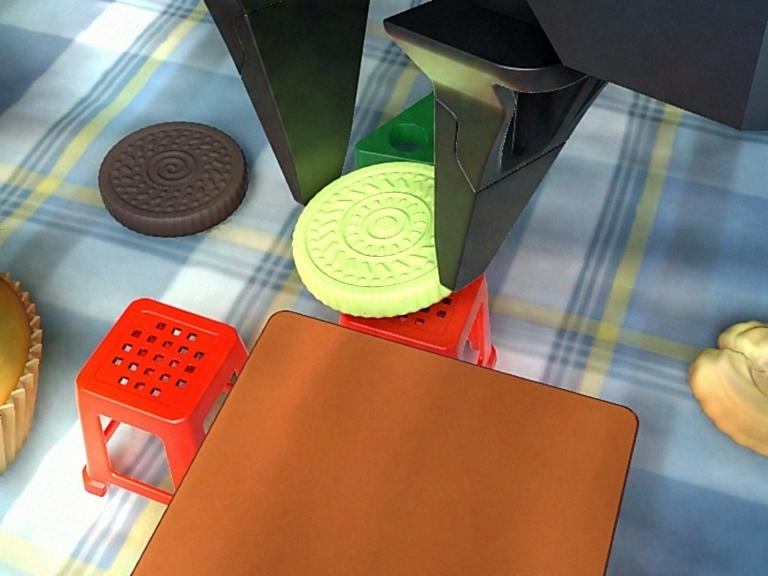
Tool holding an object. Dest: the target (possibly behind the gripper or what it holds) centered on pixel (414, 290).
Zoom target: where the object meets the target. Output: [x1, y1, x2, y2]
[240, 120, 530, 410]
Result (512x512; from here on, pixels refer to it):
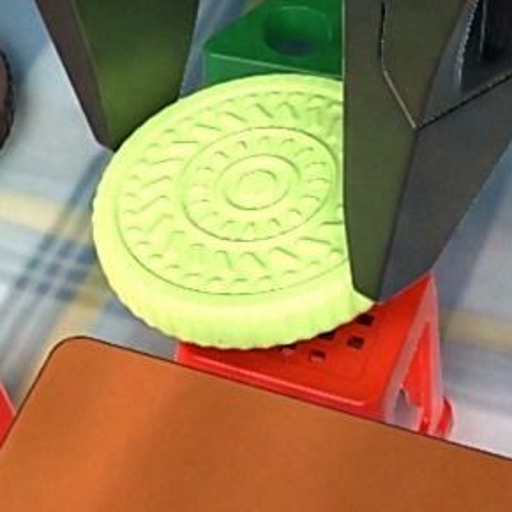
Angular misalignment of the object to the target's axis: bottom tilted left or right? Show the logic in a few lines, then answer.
Bottom at (265, 224)
10 mm back along its center line: (253, 169)
If it were straight, that would be at (266, 171)
The difference has a component of 13.5 px left
At about 7.82 px/mm, that's 13.5 / 7.82 = 1.7 mm
Its top leans asin(1.7 / 10) = 10° that way, so its bottom points right
Answer: Right
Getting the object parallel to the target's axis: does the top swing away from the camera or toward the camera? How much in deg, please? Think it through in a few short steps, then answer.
Bottom at (265, 224)
10 mm back along its center line: (253, 169)
If it were straight, that would be at (266, 171)
The difference has a component of 2.4 px away from the camera
At about 5.64 px/mm, that's 2.4 / 5.64 = 0.4 mm
Its top leans asin(0.4 / 10) = 2° that way, so its bottom points toward the camera
Answer: Toward, 2 degrees
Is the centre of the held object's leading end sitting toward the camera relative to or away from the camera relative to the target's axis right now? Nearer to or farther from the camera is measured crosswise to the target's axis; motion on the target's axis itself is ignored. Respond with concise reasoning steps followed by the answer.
Bottom at (265, 224), target at (307, 300)
Gap along the axis ≈ 7.5 mm
Pushed straight on, it lands at (265, 261)
Its miss has a component of 38.3 px away from the camera
Scale that way ≈ 5.67 px/mm
Offset = 38.3 / 5.67 = 6.8 mm
Answer: Away
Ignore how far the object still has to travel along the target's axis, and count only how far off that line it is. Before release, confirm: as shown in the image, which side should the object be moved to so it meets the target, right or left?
Right
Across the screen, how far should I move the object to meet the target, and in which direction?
5.9 mm to the right
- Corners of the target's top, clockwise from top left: (243, 199), (441, 252), (379, 413), (168, 352)
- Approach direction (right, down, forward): [-0.01, 0.64, 0.77]
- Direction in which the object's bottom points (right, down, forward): [0.16, 0.67, 0.72]
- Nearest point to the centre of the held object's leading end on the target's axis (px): (309, 264)
